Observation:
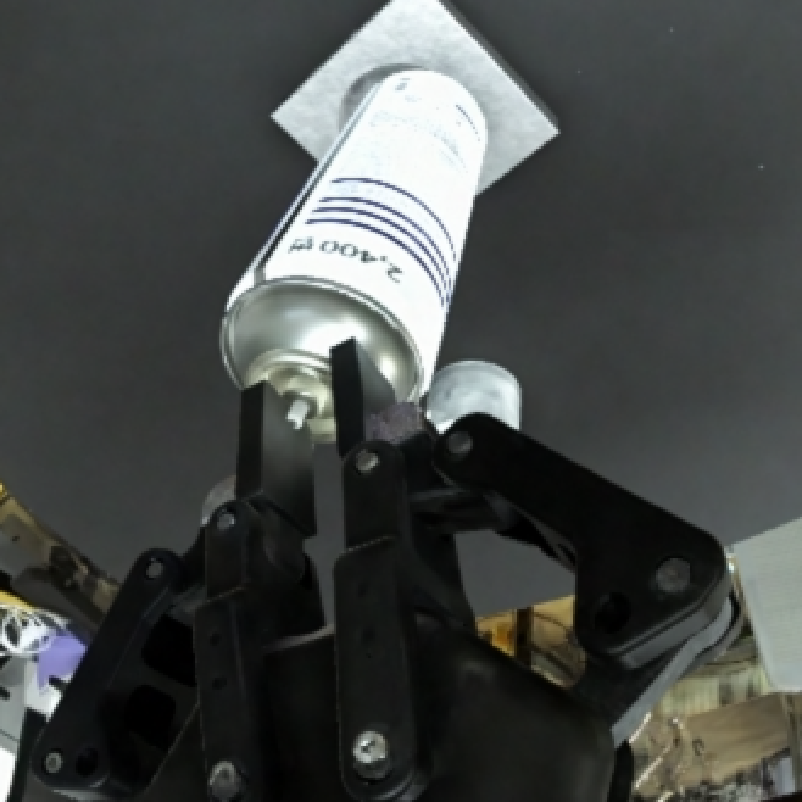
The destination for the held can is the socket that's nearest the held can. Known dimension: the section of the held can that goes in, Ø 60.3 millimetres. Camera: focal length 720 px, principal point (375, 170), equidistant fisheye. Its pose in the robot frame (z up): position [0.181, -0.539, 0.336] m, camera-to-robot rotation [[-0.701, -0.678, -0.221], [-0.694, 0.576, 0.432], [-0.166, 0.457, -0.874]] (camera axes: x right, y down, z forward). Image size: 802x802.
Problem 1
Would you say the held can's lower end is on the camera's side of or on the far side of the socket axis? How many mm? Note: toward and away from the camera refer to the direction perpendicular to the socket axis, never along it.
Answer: 7 mm to the camera's side
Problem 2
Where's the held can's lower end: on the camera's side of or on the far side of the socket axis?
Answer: Camera's side
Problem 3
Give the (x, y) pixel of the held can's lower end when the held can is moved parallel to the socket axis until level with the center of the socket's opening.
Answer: (425, 118)
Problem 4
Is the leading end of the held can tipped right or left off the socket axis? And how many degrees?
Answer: 4° right
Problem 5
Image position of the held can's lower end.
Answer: (422, 128)
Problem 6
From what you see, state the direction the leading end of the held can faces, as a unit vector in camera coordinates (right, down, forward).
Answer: [0.22, -0.43, 0.87]
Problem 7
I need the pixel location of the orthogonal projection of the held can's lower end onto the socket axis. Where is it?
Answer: (399, 136)
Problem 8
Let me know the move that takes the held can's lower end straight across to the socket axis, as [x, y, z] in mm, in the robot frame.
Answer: [4.2, 10.9, 0.0]
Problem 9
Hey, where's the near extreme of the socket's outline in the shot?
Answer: (420, 66)
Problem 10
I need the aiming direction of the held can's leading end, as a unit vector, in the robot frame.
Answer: [-0.06, -0.03, -1.00]
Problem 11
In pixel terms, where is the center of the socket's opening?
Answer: (402, 126)
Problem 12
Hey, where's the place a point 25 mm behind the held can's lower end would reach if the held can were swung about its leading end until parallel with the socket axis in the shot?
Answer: (416, 151)
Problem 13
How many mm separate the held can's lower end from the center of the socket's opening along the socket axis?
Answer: Unclear at this size: roughly 0 to 17 mm. A closer look would help.
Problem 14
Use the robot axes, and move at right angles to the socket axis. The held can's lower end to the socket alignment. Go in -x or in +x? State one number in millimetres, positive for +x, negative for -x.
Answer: +4
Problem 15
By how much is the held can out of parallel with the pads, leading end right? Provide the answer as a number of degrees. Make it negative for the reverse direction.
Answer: +18
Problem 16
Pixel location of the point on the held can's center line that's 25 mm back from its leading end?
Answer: (412, 150)
